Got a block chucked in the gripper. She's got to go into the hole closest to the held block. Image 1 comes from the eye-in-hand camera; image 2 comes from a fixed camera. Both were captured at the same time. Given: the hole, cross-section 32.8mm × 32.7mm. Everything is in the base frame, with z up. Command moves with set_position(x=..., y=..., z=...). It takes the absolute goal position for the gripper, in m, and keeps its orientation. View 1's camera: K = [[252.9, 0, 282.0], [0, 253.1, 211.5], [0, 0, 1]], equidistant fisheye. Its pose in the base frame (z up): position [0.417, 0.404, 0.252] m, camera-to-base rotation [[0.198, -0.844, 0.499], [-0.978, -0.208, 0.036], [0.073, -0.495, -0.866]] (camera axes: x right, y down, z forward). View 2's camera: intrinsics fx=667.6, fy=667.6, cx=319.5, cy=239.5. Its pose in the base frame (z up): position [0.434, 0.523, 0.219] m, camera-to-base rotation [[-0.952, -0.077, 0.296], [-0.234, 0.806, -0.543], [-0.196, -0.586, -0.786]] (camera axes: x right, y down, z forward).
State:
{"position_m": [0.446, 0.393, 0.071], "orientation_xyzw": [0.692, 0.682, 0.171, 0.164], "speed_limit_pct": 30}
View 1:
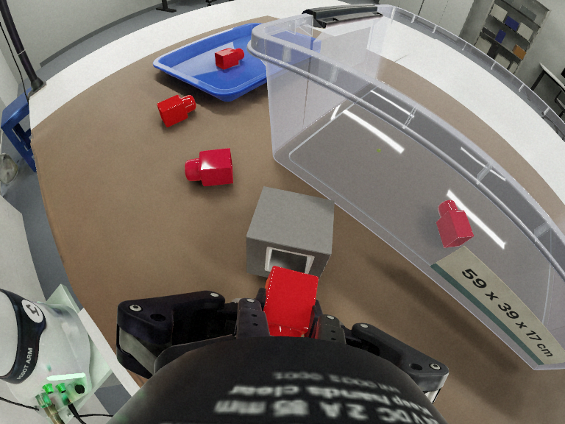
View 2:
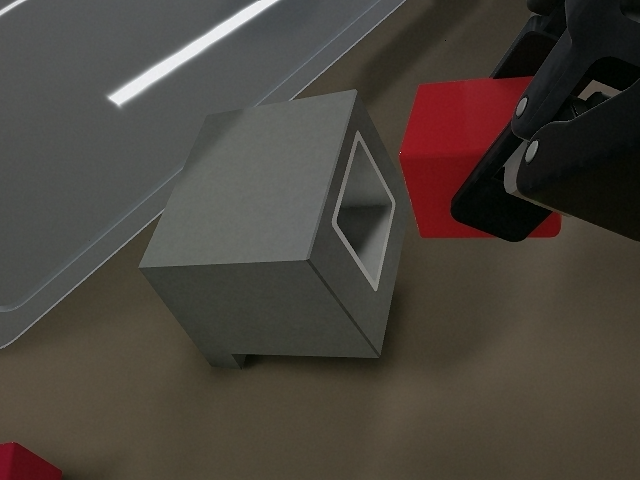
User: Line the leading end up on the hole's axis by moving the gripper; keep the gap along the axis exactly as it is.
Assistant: set_position(x=0.442, y=0.397, z=0.055)
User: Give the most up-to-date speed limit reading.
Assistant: 30%
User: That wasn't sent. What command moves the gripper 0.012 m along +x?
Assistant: set_position(x=0.458, y=0.393, z=0.071)
